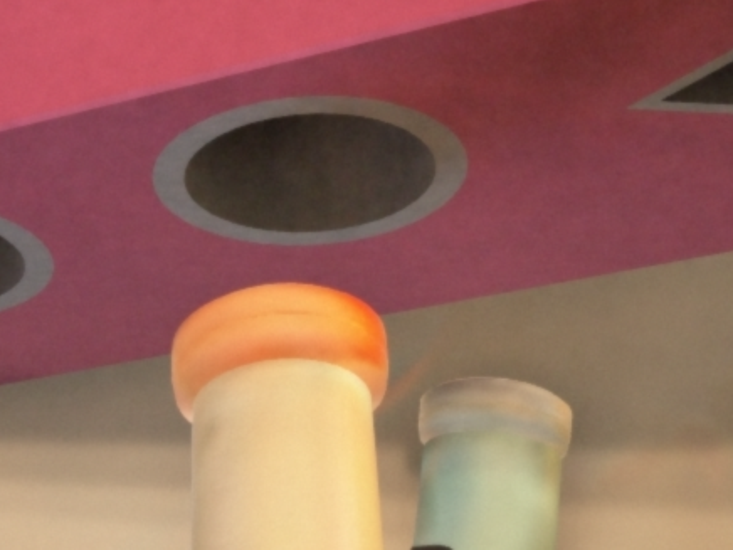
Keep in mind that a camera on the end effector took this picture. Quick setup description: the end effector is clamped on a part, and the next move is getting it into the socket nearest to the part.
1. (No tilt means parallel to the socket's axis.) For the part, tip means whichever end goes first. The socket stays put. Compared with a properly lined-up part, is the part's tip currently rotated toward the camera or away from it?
The tip is rotated 12° away from the camera.
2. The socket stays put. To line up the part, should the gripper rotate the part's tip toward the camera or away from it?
Rotate the tip 12° toward the camera.
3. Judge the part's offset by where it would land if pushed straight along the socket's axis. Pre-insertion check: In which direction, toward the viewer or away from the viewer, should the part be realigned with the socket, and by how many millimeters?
Away from the viewer, 6.3 mm
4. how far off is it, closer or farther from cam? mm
closer, 6.3 mm
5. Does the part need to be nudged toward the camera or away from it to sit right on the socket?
Away from it
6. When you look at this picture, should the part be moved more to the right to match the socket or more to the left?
right
